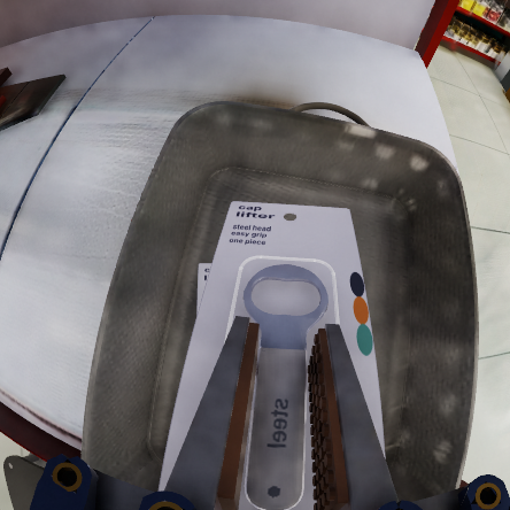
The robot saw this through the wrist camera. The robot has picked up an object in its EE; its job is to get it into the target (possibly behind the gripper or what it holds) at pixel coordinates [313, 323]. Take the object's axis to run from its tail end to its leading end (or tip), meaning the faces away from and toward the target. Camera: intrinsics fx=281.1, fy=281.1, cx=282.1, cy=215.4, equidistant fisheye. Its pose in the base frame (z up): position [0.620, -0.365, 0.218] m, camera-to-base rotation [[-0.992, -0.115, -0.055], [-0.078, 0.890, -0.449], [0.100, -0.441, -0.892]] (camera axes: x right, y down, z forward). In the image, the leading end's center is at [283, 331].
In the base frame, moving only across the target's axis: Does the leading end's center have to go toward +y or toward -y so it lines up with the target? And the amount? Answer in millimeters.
8.1 mm -y

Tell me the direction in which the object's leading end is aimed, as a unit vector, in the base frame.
[-0.09, 0.41, -0.91]

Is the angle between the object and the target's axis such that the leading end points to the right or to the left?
Right

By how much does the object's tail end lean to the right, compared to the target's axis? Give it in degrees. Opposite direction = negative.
-3.0

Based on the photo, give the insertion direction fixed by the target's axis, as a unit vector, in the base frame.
[0.00, 0.00, -1.00]

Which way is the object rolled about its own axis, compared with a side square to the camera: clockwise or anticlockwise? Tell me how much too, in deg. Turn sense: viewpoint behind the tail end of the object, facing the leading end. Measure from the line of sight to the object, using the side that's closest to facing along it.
1.8° anticlockwise

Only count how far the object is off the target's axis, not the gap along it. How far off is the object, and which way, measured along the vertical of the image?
6.5 mm toward the bottom

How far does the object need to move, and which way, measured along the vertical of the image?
6.5 mm toward the top

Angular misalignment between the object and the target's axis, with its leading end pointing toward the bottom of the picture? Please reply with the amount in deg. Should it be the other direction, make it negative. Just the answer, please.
24.7

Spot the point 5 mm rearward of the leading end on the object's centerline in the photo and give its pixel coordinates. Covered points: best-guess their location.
[284, 325]

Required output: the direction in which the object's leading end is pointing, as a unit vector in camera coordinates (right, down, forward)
[-0.04, 0.78, 0.63]

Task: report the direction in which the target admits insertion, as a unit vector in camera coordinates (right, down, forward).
[-0.10, 0.44, 0.89]

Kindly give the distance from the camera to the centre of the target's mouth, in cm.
15.6 cm

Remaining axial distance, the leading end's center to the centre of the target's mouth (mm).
Hard to tell from nearly end-on: probably 33 to 49 mm. A side view would settle it.

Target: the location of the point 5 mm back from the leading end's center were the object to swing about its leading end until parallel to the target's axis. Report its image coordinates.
[285, 331]

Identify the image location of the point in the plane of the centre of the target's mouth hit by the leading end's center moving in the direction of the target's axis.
[275, 335]

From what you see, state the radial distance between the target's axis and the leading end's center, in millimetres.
21.4
